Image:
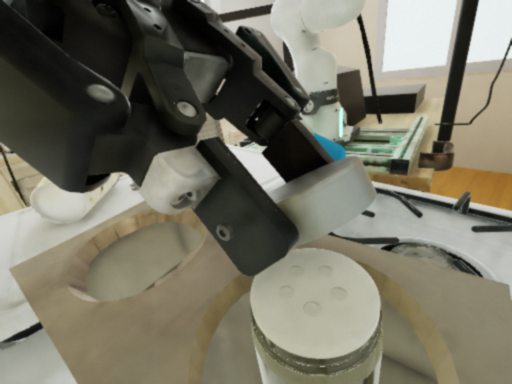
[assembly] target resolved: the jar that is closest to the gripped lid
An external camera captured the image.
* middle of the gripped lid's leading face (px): (312, 217)
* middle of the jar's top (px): (311, 286)
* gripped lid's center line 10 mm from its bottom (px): (299, 192)
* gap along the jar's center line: 14.5 mm
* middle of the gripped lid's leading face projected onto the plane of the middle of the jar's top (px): (313, 250)
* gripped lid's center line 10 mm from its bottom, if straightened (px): (310, 192)
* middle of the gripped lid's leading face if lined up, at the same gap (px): (308, 249)
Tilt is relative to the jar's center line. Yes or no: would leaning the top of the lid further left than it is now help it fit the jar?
no
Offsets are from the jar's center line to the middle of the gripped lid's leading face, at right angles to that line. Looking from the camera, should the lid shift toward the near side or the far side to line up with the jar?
Near side
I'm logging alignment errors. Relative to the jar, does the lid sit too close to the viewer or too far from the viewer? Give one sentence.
It sits too far from the viewer.
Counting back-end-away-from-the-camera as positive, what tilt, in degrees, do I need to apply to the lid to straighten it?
-17 degrees
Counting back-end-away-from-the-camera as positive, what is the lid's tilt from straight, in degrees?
17 degrees
